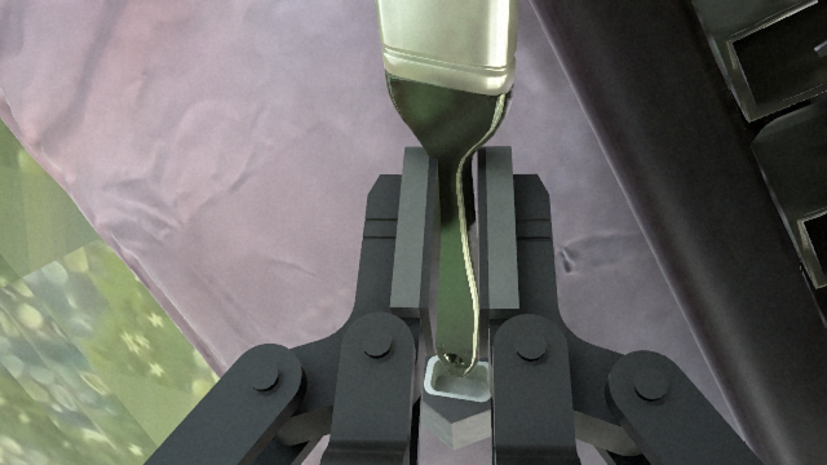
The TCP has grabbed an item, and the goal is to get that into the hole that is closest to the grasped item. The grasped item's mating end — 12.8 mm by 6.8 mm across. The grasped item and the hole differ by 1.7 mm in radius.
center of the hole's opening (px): (459, 378)
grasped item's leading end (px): (459, 368)
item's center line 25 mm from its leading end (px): (457, 321)
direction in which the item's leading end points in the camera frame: [0.07, 0.64, 0.77]
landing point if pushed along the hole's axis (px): (459, 371)
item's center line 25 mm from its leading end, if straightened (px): (458, 328)
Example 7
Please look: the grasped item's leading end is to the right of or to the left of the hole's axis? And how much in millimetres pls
0 mm
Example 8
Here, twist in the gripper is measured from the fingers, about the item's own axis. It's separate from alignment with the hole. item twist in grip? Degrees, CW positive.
+19°
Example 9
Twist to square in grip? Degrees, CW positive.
-19°
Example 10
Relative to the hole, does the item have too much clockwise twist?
Yes.
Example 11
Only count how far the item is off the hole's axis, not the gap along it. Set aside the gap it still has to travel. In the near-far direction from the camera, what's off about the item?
It's too far from the camera.
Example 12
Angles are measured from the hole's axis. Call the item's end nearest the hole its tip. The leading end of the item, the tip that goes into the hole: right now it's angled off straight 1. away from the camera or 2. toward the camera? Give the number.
2
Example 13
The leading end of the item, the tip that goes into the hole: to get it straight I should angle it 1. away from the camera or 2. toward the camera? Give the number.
1
